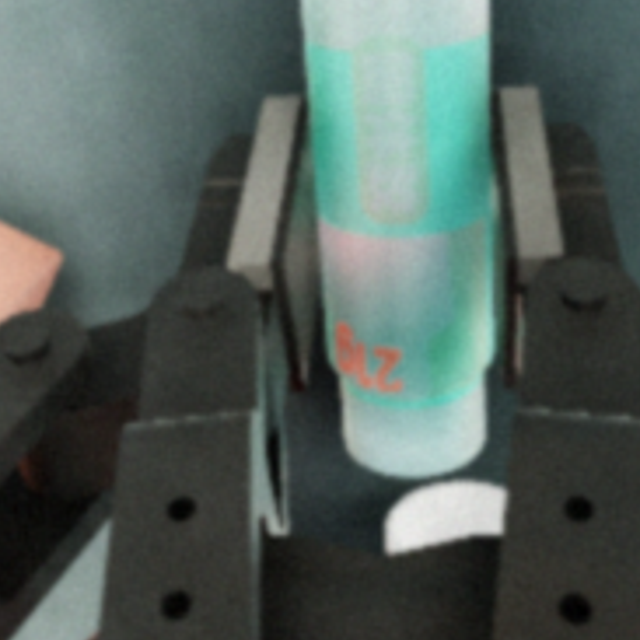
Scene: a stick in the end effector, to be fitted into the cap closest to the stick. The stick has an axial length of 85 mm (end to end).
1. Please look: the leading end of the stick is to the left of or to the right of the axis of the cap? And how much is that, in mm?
7 mm left

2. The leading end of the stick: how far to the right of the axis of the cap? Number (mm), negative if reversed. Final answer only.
-7

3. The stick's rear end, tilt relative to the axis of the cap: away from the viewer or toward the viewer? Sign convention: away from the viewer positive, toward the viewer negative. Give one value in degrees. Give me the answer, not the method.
-1

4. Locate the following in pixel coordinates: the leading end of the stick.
[414, 437]

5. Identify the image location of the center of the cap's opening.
[461, 524]

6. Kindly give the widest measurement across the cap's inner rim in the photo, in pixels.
136

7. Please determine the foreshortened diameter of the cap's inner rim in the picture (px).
81

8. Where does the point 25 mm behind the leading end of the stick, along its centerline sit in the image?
[408, 289]

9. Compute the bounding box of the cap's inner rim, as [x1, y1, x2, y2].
[394, 486, 529, 567]

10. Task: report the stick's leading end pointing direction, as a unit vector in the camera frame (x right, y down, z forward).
[0.06, 0.94, 0.35]

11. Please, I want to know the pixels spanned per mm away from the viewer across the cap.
3.8

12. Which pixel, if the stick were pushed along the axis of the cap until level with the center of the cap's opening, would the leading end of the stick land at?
[420, 534]
